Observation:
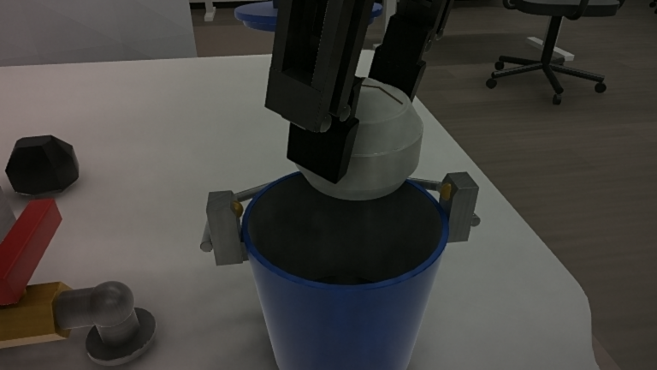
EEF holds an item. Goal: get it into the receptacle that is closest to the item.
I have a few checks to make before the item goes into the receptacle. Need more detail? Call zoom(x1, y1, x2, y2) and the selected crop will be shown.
zoom(190, 50, 510, 370)
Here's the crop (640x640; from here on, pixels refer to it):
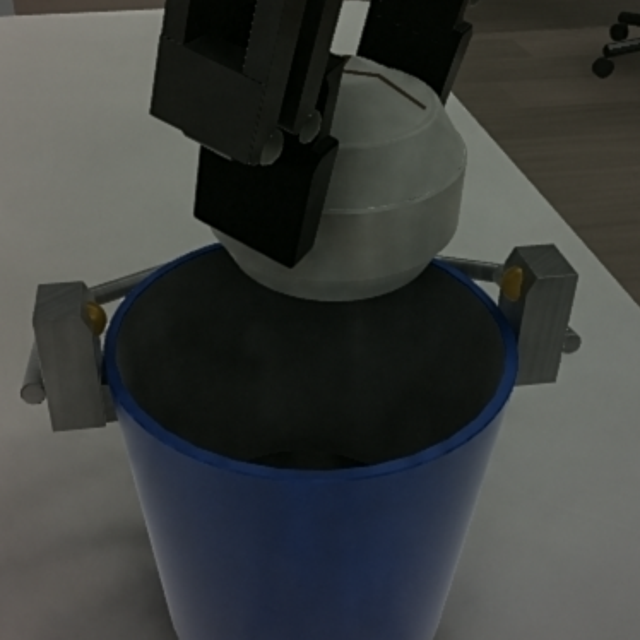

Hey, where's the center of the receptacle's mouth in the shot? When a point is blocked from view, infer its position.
(309, 330)

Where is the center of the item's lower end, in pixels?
(330, 244)

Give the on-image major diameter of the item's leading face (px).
203

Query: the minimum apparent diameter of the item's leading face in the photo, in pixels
113

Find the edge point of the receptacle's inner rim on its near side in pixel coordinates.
(303, 471)

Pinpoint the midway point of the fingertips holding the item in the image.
(333, 147)

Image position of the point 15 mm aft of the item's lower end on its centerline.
(333, 172)

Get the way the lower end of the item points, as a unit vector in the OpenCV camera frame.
[0.00, 0.81, 0.58]

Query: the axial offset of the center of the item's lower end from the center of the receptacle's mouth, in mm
1.4

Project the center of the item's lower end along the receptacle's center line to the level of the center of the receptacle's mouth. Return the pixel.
(330, 250)

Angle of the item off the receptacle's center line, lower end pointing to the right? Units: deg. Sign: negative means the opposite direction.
0

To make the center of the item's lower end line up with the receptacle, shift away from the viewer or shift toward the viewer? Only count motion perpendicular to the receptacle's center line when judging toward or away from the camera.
toward

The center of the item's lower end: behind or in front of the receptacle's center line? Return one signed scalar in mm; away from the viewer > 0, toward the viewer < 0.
25.3

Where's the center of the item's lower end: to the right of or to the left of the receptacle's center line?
right

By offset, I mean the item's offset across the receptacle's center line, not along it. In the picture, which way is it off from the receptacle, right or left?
right

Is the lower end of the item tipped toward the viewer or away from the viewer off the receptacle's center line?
away

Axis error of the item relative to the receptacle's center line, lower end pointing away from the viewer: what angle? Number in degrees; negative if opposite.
3
